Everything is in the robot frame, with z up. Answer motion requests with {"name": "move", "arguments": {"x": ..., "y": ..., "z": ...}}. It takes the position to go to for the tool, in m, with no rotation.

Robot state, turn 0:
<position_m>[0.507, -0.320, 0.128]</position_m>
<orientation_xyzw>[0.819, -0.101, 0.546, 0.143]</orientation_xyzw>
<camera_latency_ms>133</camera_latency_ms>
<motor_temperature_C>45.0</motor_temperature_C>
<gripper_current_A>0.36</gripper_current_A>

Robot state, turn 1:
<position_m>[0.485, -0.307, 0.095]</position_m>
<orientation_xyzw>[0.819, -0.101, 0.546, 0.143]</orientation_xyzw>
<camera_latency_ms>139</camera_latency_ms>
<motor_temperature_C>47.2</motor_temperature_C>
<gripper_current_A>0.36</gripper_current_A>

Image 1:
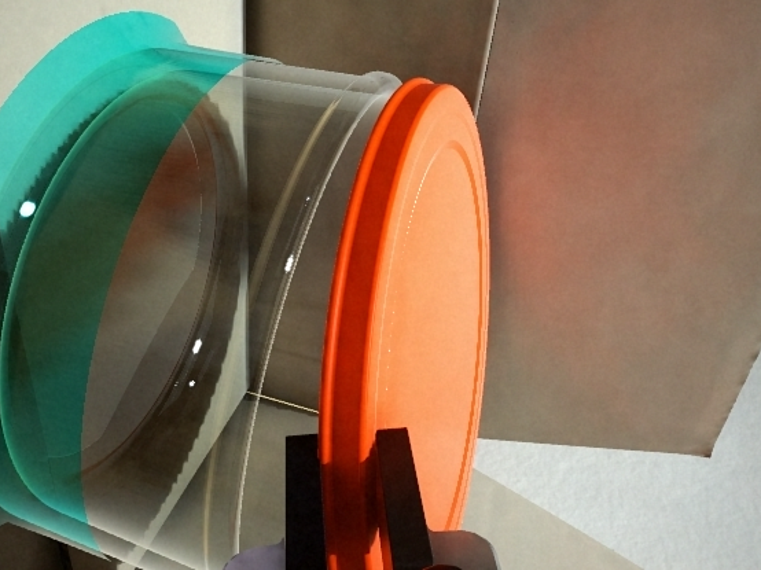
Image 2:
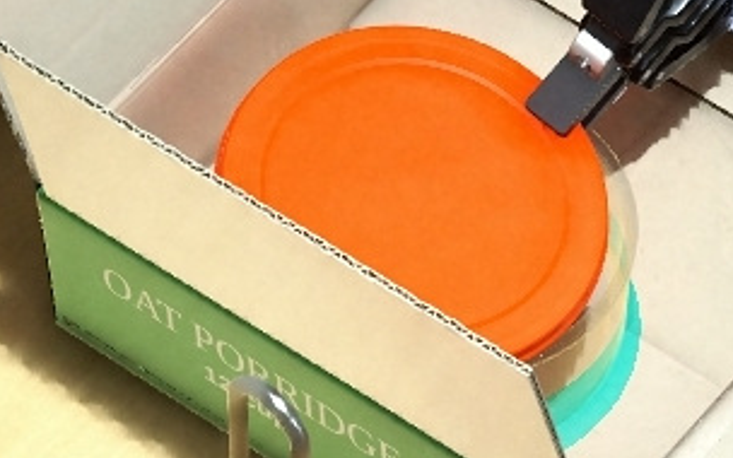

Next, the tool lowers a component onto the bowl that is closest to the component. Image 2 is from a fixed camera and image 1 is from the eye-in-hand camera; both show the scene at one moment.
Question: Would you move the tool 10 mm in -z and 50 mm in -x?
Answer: {"name": "move", "arguments": {"x": 0.435, "y": -0.307, "z": 0.085}}
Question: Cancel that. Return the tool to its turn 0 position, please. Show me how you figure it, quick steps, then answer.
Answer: Now at [0.485, -0.307, 0.095]
Move by [0.022, -0.013, 0.033]
x: 0.485 + 0.022 = 0.507
y: -0.307 - 0.013 = -0.320
z: 0.095 + 0.033 = 0.128
Answer: {"name": "move", "arguments": {"x": 0.507, "y": -0.320, "z": 0.128}}
